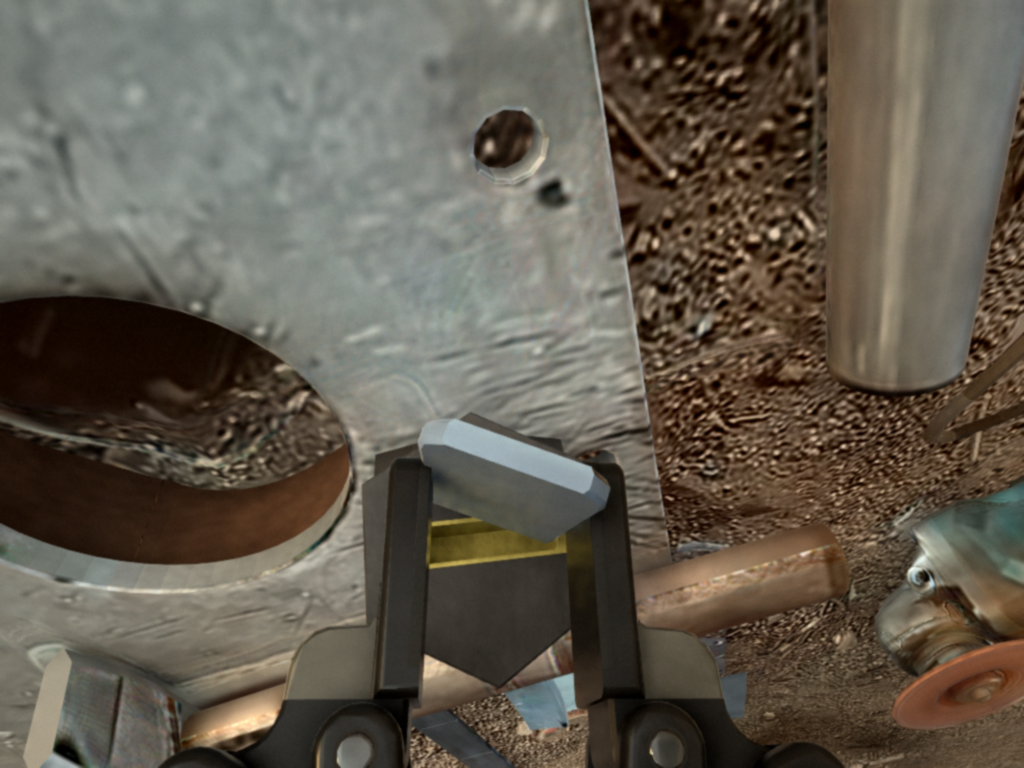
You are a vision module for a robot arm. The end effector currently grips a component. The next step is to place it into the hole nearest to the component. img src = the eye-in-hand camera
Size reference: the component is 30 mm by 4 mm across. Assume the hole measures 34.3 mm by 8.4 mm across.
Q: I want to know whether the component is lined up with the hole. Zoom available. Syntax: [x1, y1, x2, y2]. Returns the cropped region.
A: [340, 370, 610, 640]
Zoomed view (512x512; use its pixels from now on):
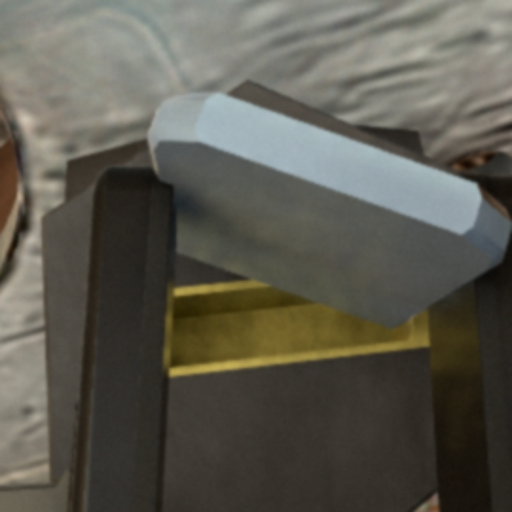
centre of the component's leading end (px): (288, 274)
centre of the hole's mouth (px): (273, 320)
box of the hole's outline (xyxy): [129, 271, 416, 372]
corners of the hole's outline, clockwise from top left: (129, 301), (406, 271), (416, 339), (133, 372)
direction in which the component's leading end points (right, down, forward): [-0.09, 0.32, 0.94]
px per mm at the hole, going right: 8.2
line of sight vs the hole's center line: 9°
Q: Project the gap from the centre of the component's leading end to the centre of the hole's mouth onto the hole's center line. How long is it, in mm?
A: Unclear when looking along the axis: about 0 to 7 mm. A side view would settle it.
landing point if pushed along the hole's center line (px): (287, 277)
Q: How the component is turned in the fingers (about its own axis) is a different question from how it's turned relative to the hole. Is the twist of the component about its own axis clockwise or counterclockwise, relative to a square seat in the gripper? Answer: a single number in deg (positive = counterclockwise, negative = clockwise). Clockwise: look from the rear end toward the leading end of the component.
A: -18
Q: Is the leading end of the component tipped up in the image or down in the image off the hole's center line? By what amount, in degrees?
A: 4° up
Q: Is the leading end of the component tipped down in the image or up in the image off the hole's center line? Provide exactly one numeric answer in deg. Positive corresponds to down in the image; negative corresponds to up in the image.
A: -4
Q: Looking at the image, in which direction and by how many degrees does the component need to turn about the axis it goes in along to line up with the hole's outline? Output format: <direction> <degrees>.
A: counterclockwise 25
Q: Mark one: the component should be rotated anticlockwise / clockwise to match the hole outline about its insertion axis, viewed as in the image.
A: anticlockwise
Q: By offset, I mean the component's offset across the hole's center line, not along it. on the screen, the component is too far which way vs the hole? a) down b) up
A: b
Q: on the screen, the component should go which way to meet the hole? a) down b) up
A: a
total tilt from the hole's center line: 4°
